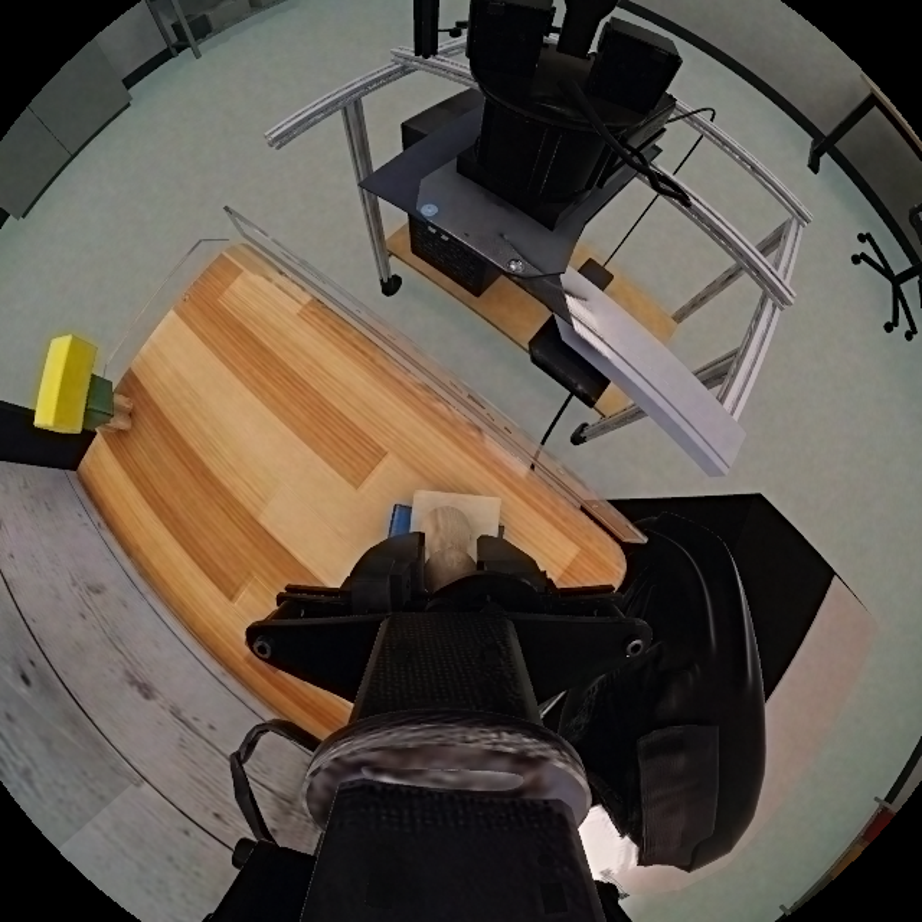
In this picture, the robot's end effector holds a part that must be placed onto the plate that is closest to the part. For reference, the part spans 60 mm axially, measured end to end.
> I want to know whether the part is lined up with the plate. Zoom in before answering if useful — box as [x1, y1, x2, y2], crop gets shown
[330, 450, 520, 640]
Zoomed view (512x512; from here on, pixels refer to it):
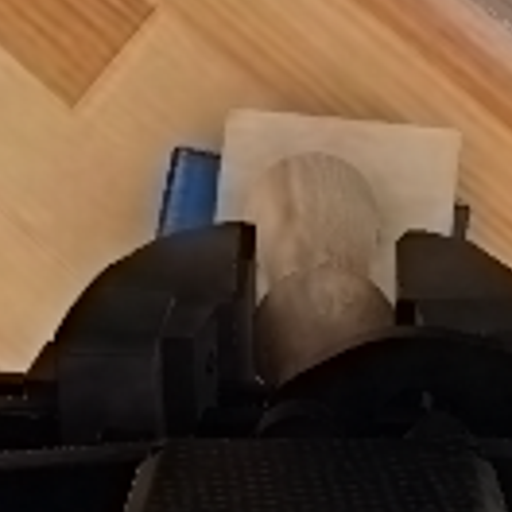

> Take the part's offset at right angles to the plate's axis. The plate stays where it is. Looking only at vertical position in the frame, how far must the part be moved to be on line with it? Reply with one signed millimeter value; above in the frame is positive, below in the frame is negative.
-3.8 mm

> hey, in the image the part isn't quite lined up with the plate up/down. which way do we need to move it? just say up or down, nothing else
down

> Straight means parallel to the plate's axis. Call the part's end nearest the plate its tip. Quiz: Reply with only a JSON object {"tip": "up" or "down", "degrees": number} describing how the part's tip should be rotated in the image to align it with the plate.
{"tip": "down", "degrees": 15}

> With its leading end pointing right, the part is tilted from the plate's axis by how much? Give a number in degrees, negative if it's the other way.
-1

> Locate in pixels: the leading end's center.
x=311, y=216

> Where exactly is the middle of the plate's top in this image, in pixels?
x=333, y=231

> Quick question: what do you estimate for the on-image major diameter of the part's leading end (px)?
135 px

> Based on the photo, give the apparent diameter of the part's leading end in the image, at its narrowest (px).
126 px

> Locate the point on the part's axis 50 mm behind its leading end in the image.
x=324, y=339

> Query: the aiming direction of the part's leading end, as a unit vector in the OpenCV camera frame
[-0.07, -0.16, 0.99]

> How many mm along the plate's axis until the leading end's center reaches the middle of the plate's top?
Unclear from nearly end-on: roughly 1 to 22 mm. A look from the side would help.

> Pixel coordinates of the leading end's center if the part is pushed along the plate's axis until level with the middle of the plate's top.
x=310, y=211
